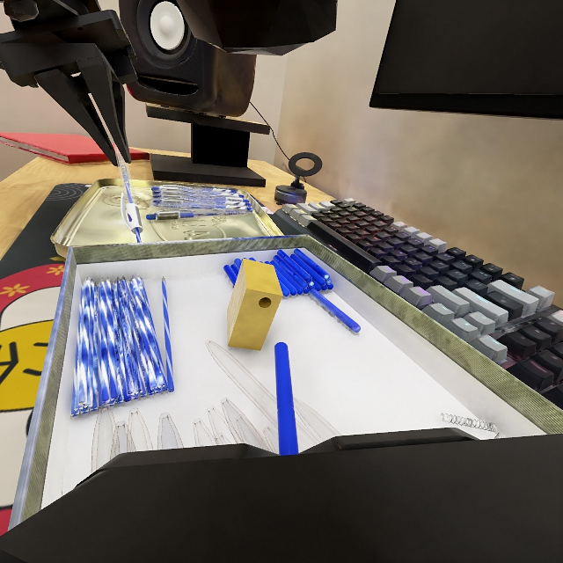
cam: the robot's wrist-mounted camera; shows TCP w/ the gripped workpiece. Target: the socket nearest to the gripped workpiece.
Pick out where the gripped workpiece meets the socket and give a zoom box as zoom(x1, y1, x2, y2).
zoom(210, 260, 370, 420)
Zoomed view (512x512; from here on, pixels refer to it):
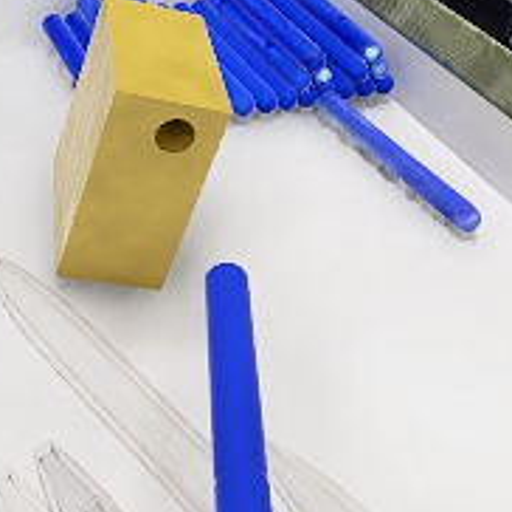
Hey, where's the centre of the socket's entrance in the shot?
[175, 136]
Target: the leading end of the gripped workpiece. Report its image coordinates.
[226, 277]
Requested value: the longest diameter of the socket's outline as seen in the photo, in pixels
41
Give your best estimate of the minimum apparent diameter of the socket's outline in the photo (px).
33
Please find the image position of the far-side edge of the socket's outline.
[179, 152]
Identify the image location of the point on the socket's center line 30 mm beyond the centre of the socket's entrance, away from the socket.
[199, 249]
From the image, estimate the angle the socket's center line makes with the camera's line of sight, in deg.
36
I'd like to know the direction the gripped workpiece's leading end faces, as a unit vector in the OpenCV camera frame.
[-0.05, -0.51, 0.86]
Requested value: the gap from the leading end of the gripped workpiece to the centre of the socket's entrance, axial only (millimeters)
34.6
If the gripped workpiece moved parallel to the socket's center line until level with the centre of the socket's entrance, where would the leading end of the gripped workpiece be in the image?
[193, 142]
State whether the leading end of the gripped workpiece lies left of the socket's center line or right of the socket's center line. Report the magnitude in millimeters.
3.0 mm right
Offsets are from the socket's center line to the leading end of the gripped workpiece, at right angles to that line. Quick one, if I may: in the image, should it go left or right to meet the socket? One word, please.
left
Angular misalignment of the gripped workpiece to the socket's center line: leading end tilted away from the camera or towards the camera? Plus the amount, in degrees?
1° away
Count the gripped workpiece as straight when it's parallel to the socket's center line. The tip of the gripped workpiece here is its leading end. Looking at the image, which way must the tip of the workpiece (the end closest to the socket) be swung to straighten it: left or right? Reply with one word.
left
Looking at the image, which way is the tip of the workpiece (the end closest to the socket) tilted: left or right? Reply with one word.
right
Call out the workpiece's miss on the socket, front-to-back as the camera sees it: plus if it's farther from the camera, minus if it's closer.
+2.3 mm
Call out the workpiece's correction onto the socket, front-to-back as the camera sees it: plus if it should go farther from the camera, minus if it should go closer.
-2.3 mm
